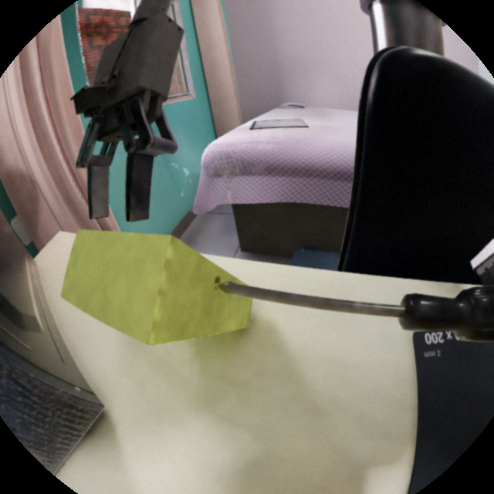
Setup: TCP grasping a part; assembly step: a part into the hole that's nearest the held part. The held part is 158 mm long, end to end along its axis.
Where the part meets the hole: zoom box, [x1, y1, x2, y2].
[150, 220, 290, 360]
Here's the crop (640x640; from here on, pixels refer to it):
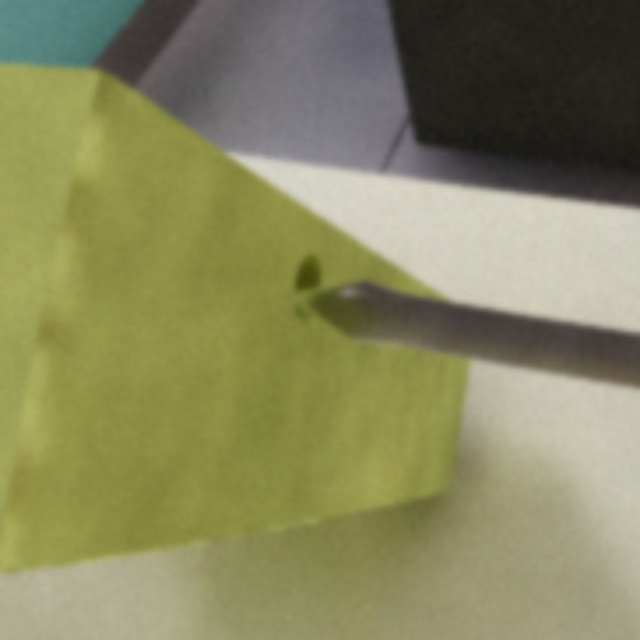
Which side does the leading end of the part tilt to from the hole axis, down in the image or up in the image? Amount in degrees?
up, 2°
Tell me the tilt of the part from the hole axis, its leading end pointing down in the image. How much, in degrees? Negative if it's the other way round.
-2
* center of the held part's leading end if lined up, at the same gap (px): (328, 291)
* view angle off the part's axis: 62°
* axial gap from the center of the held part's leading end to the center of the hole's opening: 1.9 mm
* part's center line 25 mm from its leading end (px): (607, 355)
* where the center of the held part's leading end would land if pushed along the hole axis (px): (256, 290)
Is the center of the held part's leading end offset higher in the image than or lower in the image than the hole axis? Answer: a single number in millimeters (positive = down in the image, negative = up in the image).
0.8
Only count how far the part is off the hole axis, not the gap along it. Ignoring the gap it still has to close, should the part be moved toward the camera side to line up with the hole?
No
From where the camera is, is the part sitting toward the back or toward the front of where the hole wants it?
front
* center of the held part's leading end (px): (278, 294)
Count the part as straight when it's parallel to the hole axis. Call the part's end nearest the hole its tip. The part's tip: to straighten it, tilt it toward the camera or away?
Toward, by 4°.
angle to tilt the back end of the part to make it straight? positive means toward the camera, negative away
-4°
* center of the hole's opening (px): (307, 288)
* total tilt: 5°
